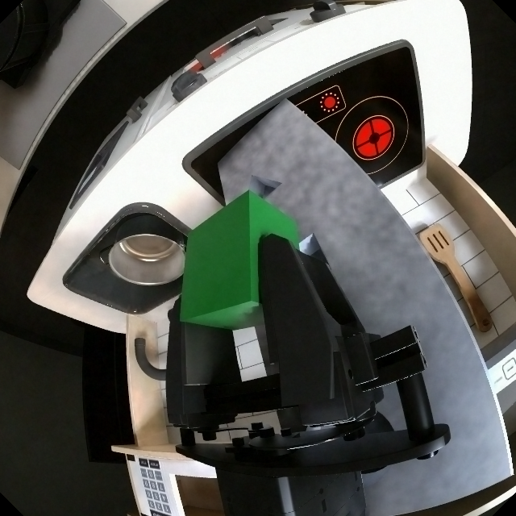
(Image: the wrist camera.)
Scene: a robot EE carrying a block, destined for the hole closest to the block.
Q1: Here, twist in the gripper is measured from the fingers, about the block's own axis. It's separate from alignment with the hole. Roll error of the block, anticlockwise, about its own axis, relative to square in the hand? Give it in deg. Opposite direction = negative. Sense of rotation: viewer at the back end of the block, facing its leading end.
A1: -10
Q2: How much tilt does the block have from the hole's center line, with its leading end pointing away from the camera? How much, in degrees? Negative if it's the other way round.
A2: -1
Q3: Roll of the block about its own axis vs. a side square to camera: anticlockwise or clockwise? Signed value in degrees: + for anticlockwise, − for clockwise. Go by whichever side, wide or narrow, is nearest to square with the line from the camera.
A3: 31
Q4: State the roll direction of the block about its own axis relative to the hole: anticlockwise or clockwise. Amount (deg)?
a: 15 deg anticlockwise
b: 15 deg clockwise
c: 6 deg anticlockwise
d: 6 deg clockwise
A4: b
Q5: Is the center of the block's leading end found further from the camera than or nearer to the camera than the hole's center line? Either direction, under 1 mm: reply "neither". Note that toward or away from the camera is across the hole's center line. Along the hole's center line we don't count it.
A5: Nearer
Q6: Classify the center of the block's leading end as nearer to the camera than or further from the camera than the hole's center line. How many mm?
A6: 2.3 mm nearer
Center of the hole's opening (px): (294, 289)
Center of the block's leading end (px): (264, 278)
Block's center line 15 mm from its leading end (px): (236, 268)
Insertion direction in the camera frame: [0.67, 0.30, 0.68]
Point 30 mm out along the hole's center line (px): (253, 274)
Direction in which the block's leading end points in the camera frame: [0.68, 0.31, 0.66]
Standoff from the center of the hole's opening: 25.6 mm
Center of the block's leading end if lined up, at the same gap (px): (260, 276)
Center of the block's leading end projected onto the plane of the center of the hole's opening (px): (298, 291)
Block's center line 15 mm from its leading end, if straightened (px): (237, 268)
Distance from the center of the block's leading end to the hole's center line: 2.3 mm
